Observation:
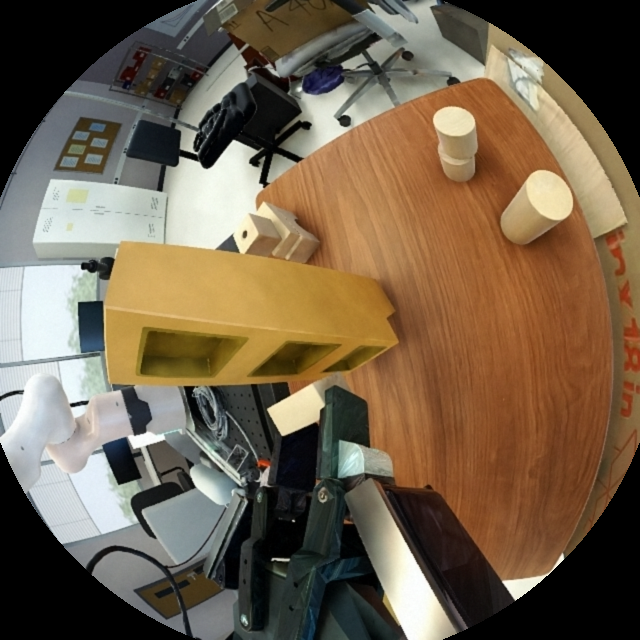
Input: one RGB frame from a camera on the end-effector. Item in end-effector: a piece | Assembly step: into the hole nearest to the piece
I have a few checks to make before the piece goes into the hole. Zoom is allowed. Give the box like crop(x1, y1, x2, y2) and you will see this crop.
crop(220, 300, 380, 460)
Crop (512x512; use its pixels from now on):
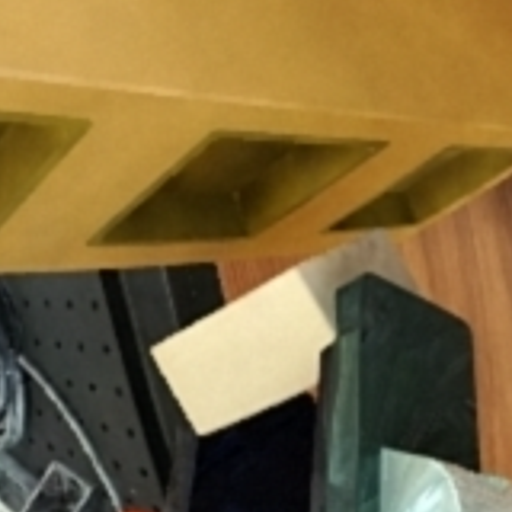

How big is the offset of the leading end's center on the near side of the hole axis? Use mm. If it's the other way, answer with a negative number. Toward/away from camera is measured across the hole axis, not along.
-0.3

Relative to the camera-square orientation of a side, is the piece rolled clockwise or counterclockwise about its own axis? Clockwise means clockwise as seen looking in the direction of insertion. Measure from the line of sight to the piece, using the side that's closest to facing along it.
counterclockwise

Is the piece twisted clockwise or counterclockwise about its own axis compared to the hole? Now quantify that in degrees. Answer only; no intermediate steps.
clockwise, 10°

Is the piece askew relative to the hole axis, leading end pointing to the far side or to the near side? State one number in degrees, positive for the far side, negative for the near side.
-10
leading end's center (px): [268, 287]
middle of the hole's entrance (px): [236, 196]
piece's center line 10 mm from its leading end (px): [301, 345]
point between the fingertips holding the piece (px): [319, 347]
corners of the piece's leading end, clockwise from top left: [141, 351], [294, 265], [384, 223], [249, 302]
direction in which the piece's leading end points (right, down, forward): [-0.49, -0.83, 0.26]
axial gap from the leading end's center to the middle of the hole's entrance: 15.0 mm
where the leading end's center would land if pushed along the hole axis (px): [236, 197]
